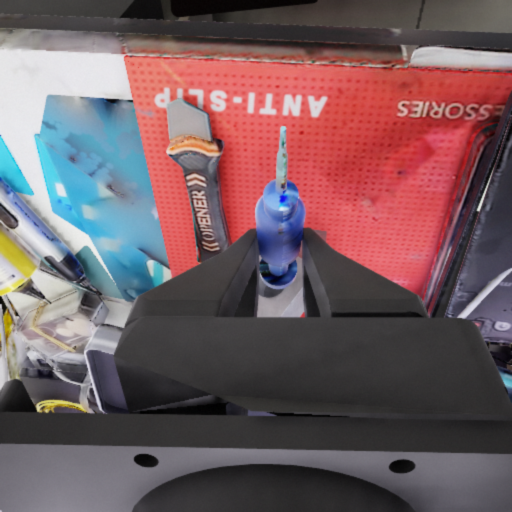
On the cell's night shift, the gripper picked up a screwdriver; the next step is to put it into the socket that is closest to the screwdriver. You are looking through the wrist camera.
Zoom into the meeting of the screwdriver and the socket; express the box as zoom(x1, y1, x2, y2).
zoom(200, 180, 350, 330)
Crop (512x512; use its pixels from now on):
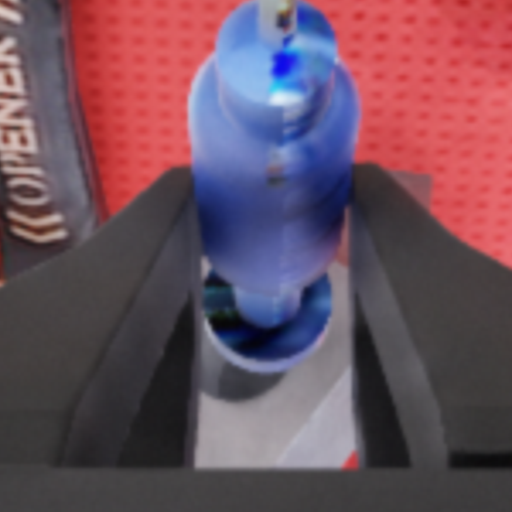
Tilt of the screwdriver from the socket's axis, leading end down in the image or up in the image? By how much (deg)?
3° up
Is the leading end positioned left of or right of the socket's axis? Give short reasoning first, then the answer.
Leading end at (266, 314), socket at (237, 343)
Gap along the axis ≈ 18.5 mm
Pushed straight in, it lands at (294, 354)
Its miss has a component of 56.9 px right
Scale that way ≈ 6.85 px/mm
Offset = 56.9 / 6.85 = 8.3 mm
Answer: right
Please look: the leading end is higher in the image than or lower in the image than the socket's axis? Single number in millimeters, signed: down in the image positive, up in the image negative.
+2.3
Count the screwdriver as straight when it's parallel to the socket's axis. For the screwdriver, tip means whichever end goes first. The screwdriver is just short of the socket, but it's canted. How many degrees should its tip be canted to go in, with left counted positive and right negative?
-13°
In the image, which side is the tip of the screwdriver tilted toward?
Left
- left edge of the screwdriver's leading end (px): (204, 315)
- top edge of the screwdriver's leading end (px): (265, 254)
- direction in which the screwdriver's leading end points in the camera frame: [0.04, 0.30, 0.95]
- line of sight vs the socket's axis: 22°
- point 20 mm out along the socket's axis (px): (203, 299)
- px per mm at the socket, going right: 6.8
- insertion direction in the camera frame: [0.26, 0.34, 0.91]
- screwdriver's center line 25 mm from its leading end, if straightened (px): (221, 248)
